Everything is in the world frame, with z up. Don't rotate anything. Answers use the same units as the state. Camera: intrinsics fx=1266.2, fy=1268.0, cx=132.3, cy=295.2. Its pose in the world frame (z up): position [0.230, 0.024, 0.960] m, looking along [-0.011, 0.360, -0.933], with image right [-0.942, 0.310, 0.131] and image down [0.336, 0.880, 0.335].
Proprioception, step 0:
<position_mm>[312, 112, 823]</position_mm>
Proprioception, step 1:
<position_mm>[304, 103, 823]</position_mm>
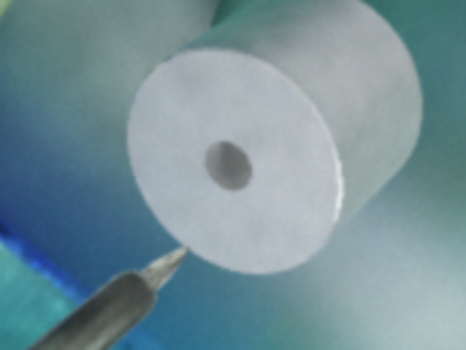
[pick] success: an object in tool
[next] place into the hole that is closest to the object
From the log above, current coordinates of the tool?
[304, 103, 823]
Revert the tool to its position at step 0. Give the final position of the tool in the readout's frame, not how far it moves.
[312, 112, 823]
